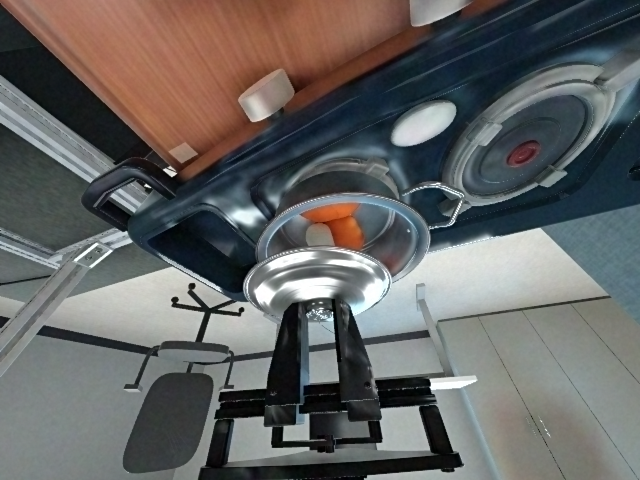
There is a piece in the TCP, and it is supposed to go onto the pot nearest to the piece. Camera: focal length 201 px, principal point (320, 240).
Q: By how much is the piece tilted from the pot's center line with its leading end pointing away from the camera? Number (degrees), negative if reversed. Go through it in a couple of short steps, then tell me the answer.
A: Leading end at (318, 290)
10 mm back along its center line: (319, 304)
If it were straight, that would be at (318, 304)
The difference has a component of 0.3 px toward the camera
At about 0.63 px/mm, that's 0.3 / 0.63 = 0.5 mm
Its tail end leans asin(0.5 / 10) = 3° that way, so its leading end points away from the camera
So: 3
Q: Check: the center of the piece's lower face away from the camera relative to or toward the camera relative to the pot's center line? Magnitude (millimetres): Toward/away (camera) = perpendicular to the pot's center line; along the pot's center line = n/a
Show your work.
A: Leading end at (318, 290), pot at (341, 261)
Gap along the axis ≈ 6.2 mm
Pushed straight on, it lands at (318, 281)
Its miss has a component of 18.7 px away from the camera
Scale that way ≈ 0.81 px/mm
Offset = 18.7 / 0.81 = 23.1 mm
So: 23.1 mm away
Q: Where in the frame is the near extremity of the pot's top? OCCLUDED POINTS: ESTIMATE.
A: (342, 192)
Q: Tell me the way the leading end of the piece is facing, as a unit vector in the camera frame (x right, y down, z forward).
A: [-0.05, -0.73, 0.68]
